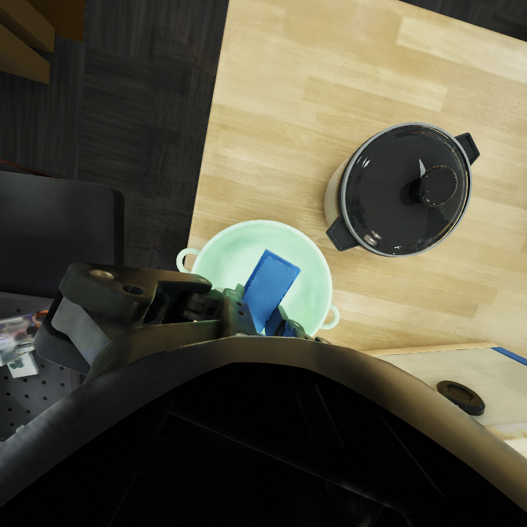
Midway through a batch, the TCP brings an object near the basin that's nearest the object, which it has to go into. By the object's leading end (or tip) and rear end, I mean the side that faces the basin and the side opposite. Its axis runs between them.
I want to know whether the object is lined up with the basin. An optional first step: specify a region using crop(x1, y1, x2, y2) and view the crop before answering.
crop(120, 130, 400, 410)
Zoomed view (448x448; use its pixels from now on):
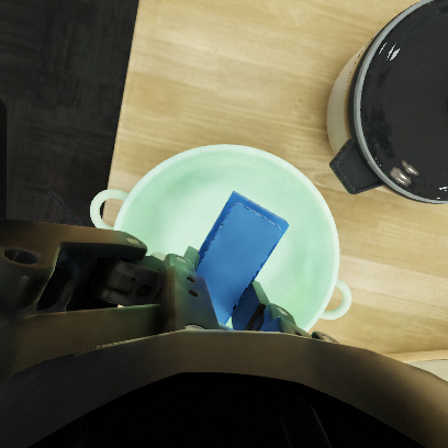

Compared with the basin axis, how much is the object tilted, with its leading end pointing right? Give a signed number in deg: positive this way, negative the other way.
+2

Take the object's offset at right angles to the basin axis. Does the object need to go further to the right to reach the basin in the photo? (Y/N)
Y

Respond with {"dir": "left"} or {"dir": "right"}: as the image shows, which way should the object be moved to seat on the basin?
{"dir": "right"}

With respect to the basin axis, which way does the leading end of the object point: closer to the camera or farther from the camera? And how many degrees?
Closer, 3°

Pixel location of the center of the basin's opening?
[225, 262]

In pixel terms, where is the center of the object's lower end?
[214, 279]

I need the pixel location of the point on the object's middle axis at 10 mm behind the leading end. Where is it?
[213, 288]

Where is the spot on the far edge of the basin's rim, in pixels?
[220, 361]

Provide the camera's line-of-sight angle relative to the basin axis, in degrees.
19°

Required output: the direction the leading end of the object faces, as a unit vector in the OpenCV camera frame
[0.02, -0.21, 0.98]

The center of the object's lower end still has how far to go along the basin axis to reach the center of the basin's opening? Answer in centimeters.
3.59 cm

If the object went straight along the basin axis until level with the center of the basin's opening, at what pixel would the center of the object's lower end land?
[216, 259]

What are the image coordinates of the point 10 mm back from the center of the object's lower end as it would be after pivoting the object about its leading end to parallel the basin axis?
[214, 287]
